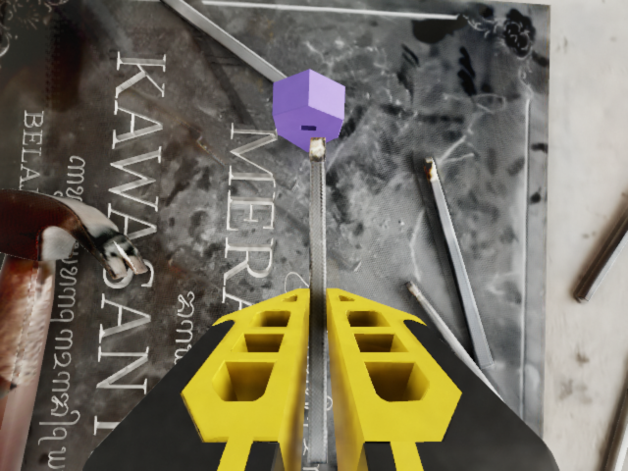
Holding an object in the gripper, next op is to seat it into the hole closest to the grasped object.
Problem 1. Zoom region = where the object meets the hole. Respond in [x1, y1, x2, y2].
[240, 50, 430, 240]
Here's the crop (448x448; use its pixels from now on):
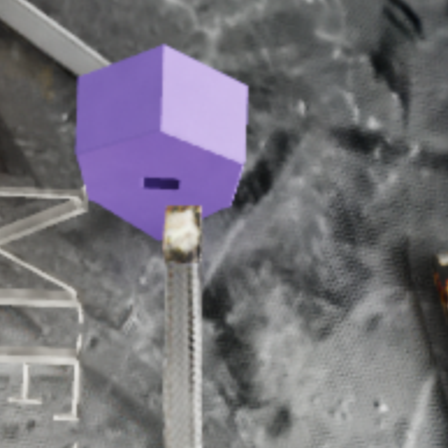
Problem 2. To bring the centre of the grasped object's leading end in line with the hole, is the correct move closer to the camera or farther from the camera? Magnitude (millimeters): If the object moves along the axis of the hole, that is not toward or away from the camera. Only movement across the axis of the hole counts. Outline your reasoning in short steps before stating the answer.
Leading end at (183, 206), hole at (160, 183)
Gap along the axis ≈ 15.6 mm
Pushed straight in, it lands at (185, 122)
Its miss has a component of 61.2 px closer to the camera
Scale that way ≈ 2.64 px/mm
Offset = 61.2 / 2.64 = 23.2 mm
Final answer: 23.2 mm farther
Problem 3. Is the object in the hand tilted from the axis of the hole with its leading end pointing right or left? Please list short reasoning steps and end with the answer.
Leading end at (183, 206)
30 mm back along its center line: (183, 366)
If it were straight, that would be at (178, 367)
The difference has a component of 5.0 px right
At about 5.44 px/mm, that's 5.0 / 5.44 = 0.9 mm
Its rear end leans asin(0.9 / 30) = 2° that way, so its leading end points left
Final answer: left
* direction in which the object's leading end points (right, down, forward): [0.00, -1.00, 0.04]
